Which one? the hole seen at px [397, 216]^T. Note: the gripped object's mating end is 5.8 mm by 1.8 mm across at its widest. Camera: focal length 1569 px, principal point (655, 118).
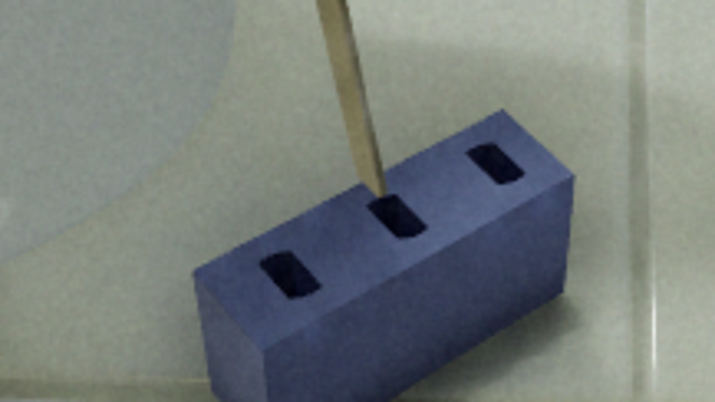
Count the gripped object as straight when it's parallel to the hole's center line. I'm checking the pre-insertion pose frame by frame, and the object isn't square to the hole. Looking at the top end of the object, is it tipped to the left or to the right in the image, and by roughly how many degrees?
To the left, about 5°
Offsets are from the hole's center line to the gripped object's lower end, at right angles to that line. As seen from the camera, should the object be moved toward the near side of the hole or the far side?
far
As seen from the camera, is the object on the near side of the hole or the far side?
near
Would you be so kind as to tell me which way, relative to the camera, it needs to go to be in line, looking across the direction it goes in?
Away from the camera
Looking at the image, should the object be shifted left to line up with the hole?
No
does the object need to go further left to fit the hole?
no
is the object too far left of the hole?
yes
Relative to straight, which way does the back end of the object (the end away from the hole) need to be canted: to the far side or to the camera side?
Far side
